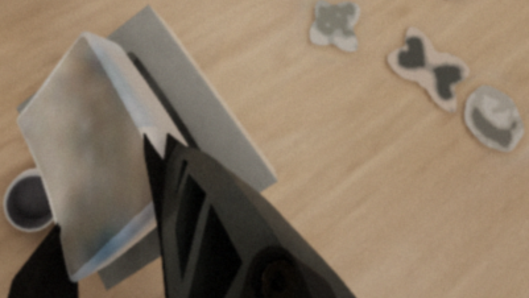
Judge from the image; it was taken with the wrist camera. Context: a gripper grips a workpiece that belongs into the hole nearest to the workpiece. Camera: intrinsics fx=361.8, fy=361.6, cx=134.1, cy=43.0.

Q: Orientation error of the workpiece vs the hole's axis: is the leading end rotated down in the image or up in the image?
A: down
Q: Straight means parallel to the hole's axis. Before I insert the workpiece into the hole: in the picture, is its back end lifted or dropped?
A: Lifted
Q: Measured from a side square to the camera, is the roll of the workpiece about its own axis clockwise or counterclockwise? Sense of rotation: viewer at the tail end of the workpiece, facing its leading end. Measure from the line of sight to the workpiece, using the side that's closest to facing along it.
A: counterclockwise
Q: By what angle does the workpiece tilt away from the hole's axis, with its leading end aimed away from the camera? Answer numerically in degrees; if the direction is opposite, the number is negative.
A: -15
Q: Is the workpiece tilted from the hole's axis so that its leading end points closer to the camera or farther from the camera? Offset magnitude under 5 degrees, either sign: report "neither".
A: closer
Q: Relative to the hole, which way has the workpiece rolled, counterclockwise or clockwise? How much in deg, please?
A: counterclockwise, 3 degrees
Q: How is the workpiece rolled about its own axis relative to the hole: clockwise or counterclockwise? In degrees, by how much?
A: counterclockwise, 3 degrees
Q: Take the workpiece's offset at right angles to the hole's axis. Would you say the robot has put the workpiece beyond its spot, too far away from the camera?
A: No
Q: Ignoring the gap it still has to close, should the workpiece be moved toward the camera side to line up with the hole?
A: No
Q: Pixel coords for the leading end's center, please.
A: [115, 145]
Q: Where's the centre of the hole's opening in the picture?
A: [124, 141]
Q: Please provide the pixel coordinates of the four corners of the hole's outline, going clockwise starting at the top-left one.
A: [46, 114], [133, 47], [219, 175], [115, 245]
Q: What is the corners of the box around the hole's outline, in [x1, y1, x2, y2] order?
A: [46, 47, 219, 245]
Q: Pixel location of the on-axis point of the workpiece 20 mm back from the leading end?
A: [78, 146]
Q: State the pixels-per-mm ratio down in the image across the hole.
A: 2.4
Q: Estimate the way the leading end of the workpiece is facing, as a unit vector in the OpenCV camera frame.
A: [0.57, 0.21, 0.80]
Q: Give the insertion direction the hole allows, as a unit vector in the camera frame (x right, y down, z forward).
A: [0.32, 0.19, 0.93]
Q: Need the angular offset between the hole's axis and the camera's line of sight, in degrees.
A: 21 degrees
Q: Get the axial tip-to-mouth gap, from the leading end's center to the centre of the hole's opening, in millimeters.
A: 24 mm
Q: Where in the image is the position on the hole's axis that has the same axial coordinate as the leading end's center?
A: [102, 145]
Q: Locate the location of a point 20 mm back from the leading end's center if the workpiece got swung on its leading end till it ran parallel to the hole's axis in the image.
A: [91, 150]
